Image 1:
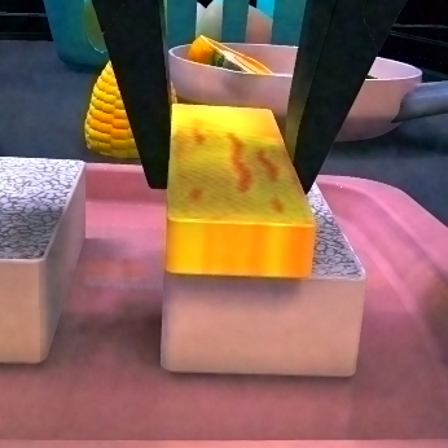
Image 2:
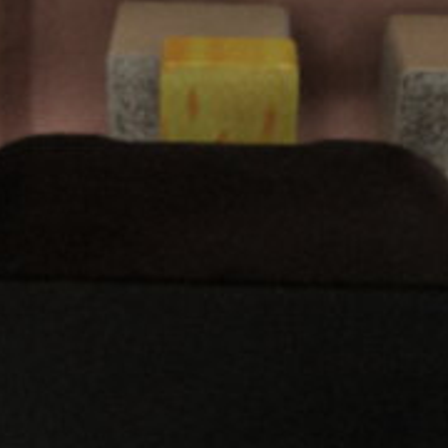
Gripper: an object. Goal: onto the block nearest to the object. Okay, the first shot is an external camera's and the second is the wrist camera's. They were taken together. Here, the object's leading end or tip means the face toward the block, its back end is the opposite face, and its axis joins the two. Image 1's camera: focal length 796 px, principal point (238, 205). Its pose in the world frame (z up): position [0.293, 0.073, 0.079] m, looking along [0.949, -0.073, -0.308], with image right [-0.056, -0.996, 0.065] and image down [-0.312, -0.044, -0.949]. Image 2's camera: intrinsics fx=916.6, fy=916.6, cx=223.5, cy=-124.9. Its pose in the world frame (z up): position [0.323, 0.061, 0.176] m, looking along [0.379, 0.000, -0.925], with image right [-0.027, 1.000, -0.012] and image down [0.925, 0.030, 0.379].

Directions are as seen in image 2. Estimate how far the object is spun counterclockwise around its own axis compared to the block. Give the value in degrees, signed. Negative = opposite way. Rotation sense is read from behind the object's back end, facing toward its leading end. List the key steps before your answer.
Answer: Across its leading end, its midline runs from (164, 198) to (289, 200)
Matched to the block, that would run from (164, 197) to (289, 201)
So it's rolled about 1° counterclockwise
Answer: +1

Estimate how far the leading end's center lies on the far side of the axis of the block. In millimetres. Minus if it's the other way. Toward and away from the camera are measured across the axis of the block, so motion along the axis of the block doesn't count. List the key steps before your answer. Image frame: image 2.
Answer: Image 2: leading end at (226, 199), block at (197, 196)
Image 1: leading end at (227, 199), block at (253, 210)
Let g be the gap along the axis, d the offset away from image 2's camera, and s the offset to the right in image 2
s ≈ 6.2 mm
In image 2 it looks 0.2 mm out along the axis: 0.66 g + 0.75 d - 0.02 s = 0.2
In image 1 it looks 2.1 mm out along the axis: 0.95 g + 0.31 d - 0.03 s = 2.1
Solving: g = 3.2 mm, d = -2.4 mm
Answer: -2.4

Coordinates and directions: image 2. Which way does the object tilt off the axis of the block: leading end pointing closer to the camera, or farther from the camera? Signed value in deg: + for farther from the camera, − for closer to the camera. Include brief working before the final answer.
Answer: Leading end at (226, 199)
10 mm back along its center line: (225, 233)
If it were straight, that would be at (226, 235)
The difference has a component of 2.4 px closer to the camera
At about 3.99 px/mm, that's 2.4 / 3.99 = 0.6 mm
Its back end leans asin(0.6 / 10) = 3° that way, so its leading end points farther from the camera
Answer: +3
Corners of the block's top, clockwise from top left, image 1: (171, 164), (315, 171), (372, 277), (162, 269)
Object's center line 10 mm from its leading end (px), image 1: (230, 154)
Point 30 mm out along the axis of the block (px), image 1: (264, 73)
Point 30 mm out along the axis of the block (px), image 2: (190, 314)
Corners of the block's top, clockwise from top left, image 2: (103, 52), (296, 57), (278, 322), (110, 317)
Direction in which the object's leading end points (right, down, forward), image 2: [0.02, -0.32, 0.95]
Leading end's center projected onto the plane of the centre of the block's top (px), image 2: (226, 188)
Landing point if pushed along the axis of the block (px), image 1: (226, 212)
